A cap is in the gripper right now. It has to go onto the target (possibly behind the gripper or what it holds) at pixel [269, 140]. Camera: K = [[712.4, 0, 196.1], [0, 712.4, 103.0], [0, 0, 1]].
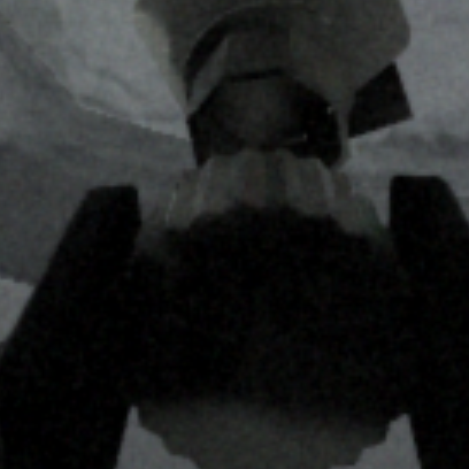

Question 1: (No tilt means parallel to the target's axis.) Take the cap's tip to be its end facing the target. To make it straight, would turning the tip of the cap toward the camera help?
Yes
